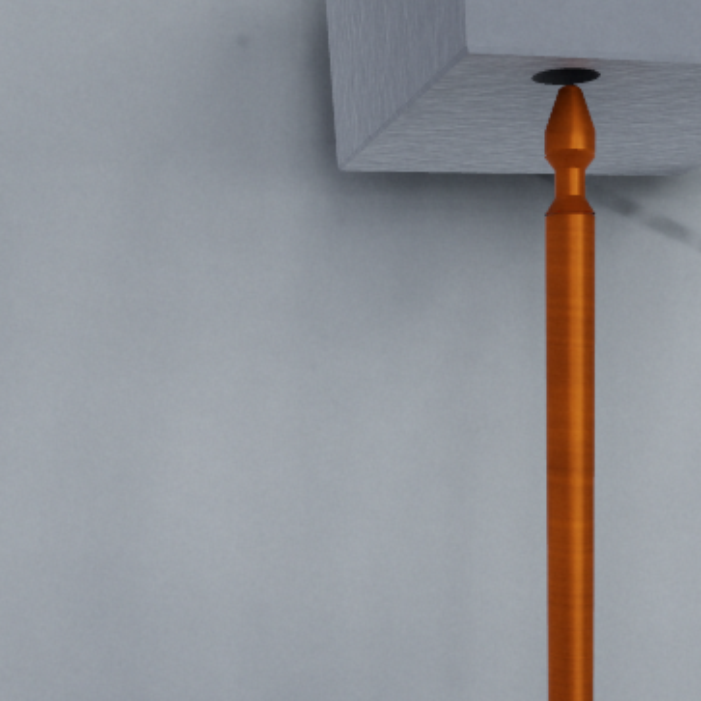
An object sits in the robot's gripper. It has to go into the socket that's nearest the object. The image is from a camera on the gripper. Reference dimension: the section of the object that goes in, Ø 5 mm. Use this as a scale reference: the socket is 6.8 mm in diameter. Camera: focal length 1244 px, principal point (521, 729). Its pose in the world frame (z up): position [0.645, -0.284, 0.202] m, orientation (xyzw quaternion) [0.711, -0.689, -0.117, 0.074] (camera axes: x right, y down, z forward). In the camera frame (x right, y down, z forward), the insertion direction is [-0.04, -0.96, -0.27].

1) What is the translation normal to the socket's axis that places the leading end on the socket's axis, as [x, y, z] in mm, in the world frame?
[0.0, 0.4, -3.1]
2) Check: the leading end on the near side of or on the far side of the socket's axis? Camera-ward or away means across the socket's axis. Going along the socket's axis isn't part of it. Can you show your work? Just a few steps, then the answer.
Leading end at (570, 86), socket at (565, 76)
Gap along the axis ≈ 1.6 mm
Pushed straight in, it lands at (569, 68)
Its miss has a component of 7.8 px to the near side
Scale that way ≈ 2.48 px/mm
Offset = 7.8 / 2.48 = 3.1 mm
Answer: Near side
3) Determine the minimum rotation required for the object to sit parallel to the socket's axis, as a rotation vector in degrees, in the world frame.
[0, -1, 1]
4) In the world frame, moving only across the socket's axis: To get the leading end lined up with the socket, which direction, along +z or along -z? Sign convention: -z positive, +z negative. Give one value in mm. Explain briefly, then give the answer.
Move right ≈ -0.4 mm, along [0.06, -1.00, -0.02]
Move to the far side ≈ 3.1 mm, along [0.00, 0.02, -1.00]
z: -0.4 × -0.02 + 3.1 × -1.0 = -3.1 mm
Answer: 3.1
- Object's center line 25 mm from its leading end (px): (570, 357)
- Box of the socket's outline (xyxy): [531, 68, 600, 84]
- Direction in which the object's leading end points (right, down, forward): [-0.01, -0.97, -0.25]
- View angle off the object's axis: 77 deg
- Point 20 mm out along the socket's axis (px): (571, 291)
